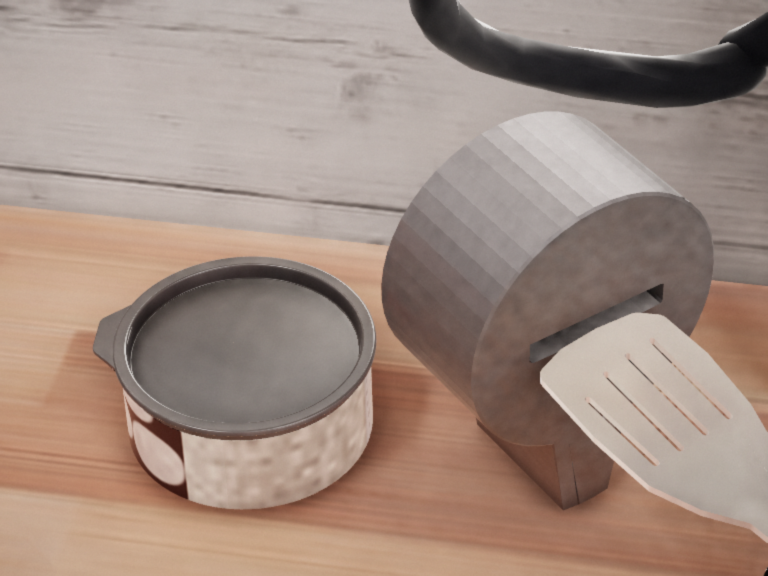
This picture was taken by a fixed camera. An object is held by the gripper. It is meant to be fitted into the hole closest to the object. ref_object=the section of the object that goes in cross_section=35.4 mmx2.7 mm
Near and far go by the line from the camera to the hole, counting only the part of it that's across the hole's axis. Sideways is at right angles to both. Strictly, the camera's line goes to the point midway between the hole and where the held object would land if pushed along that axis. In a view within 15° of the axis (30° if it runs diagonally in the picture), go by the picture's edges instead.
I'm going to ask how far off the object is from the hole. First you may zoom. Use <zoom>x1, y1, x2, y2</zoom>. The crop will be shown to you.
<zoom>308, 116, 768, 576</zoom>
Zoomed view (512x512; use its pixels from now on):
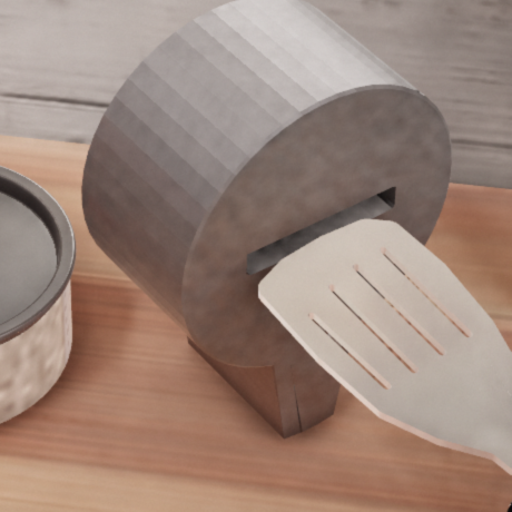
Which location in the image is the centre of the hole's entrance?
[321, 231]
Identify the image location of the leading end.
[311, 244]
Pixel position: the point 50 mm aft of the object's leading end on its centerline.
[465, 394]
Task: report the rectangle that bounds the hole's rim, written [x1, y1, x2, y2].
[246, 185, 396, 277]
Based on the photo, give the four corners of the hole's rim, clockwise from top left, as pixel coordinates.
[246, 254], [396, 185], [394, 208], [246, 277]
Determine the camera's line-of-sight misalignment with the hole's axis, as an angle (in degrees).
55°
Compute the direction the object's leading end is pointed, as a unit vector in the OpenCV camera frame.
[-0.55, -0.58, 0.60]
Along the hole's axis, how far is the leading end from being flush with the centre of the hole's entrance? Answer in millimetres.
4.9 mm
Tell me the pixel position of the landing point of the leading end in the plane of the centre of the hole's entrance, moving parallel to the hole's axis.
[297, 231]
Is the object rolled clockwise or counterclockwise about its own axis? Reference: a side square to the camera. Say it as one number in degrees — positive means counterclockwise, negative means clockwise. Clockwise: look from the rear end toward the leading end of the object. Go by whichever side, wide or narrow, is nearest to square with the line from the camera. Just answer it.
-28
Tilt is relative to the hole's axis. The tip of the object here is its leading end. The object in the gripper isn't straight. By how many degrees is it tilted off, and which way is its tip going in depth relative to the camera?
3°, tip toward the camera
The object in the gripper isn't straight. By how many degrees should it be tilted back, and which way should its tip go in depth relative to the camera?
3°, tip away from the camera
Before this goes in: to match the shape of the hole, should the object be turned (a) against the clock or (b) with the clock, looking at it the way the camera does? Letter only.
b
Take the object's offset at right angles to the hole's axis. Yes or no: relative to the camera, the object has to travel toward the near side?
No
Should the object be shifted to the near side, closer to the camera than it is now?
No
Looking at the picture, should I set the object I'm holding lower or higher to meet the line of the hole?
higher
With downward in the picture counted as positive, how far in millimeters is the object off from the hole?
+3.5 mm
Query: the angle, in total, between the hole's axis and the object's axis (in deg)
3°
